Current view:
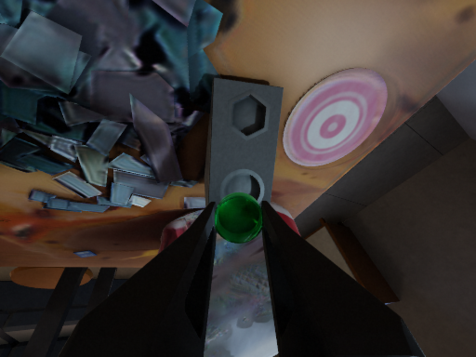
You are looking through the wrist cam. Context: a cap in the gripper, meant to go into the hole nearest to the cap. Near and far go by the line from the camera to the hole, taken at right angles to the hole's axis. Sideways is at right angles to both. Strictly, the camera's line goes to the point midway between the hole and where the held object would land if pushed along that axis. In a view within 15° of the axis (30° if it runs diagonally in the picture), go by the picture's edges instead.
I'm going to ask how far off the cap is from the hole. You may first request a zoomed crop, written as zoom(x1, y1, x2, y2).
zoom(160, 160, 270, 270)
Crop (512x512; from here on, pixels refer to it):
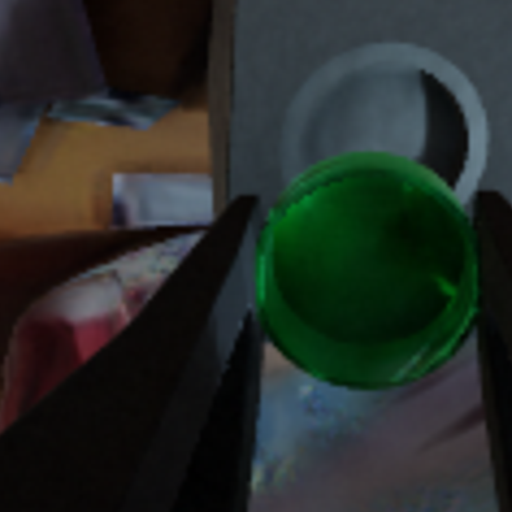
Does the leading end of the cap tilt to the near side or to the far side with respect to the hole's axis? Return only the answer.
Far side
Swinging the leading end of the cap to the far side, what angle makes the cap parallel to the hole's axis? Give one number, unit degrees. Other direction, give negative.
-7.7
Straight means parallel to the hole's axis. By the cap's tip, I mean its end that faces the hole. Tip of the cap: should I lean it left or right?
Left.
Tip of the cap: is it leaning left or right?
Right.
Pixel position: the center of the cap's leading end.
x=368, y=251
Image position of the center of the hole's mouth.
x=386, y=147
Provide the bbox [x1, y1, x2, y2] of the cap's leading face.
[263, 149, 472, 349]
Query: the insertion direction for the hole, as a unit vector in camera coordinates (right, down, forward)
[-0.18, -0.21, 0.96]
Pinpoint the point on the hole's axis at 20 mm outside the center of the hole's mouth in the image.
x=412, y=183
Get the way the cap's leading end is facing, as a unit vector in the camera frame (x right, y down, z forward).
[0.00, -0.16, 0.99]
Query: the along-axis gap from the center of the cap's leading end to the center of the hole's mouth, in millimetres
32.8
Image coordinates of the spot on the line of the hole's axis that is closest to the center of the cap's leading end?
x=434, y=212
